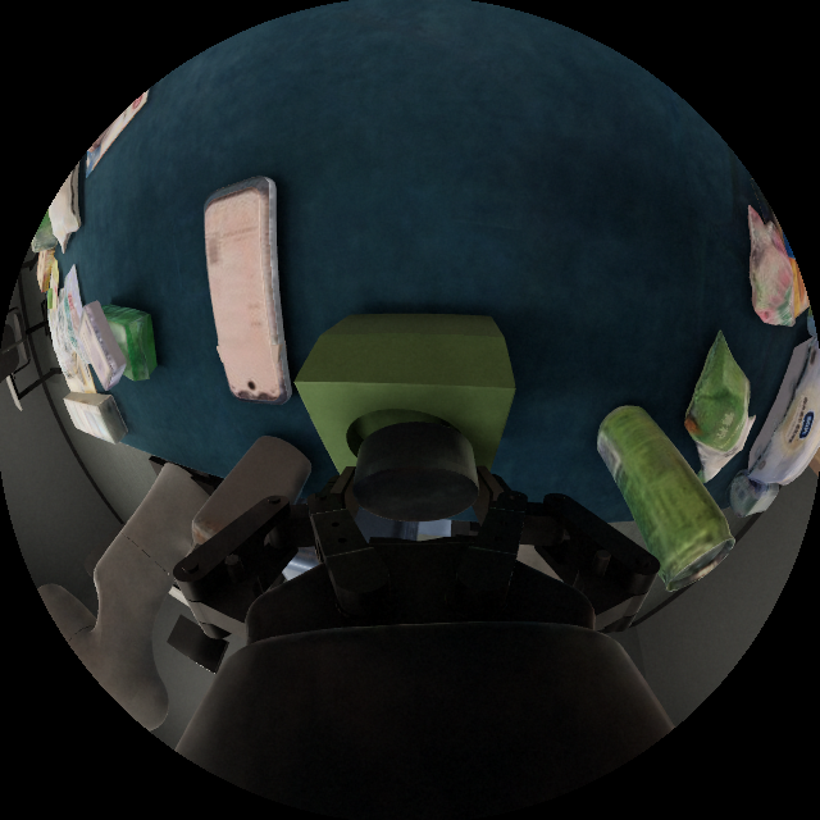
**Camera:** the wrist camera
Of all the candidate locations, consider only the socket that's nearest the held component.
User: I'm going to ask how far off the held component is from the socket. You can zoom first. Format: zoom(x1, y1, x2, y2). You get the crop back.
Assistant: zoom(240, 350, 520, 630)
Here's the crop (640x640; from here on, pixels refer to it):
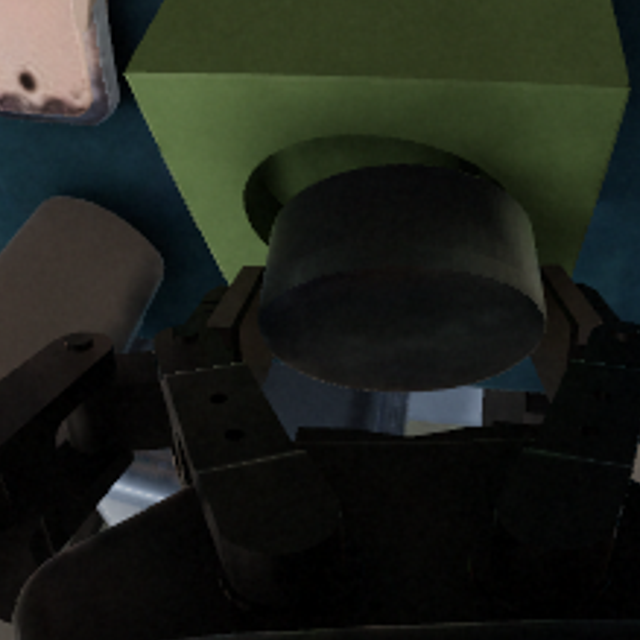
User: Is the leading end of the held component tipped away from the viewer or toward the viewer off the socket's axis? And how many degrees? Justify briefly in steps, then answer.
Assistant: Leading end at (402,249)
20 mm back along its center line: (402,325)
If it were straight, that would be at (392,327)
The difference has a component of 2.0 px toward the viewer
At about 1.89 px/mm, that's 2.0 / 1.89 = 1.1 mm
Its back end leans asin(1.1 / 20) = 3° that way, so its leading end points away from the viewer
=> 3° away
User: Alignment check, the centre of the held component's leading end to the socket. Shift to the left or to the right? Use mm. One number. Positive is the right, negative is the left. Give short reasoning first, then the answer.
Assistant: Leading end at (402,249), socket at (380,227)
Gap along the axis ≈ 6.0 mm
Pushed straight in, it lands at (404,227)
Its miss has a component of 24.1 px to the right
Scale that way ≈ 4.2 px/mm
Offset = 24.1 / 4.2 = 5.7 mm
=> -5.7
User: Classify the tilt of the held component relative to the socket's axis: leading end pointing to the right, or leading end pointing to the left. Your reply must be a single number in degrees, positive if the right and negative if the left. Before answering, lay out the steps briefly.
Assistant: Leading end at (402,249)
20 mm back along its center line: (402,325)
If it were straight, that would be at (392,327)
The difference has a component of 9.6 px to the right
At about 4.64 px/mm, that's 9.6 / 4.64 = 2.1 mm
Its back end leans asin(2.1 / 20) = 6° that way, so its leading end points to the left
=> -6
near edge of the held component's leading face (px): (414,162)
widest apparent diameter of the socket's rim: 280 px
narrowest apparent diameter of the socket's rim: 153 px
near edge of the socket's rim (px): (389,135)
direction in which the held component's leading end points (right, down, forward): [0.00, -0.72, 0.69]
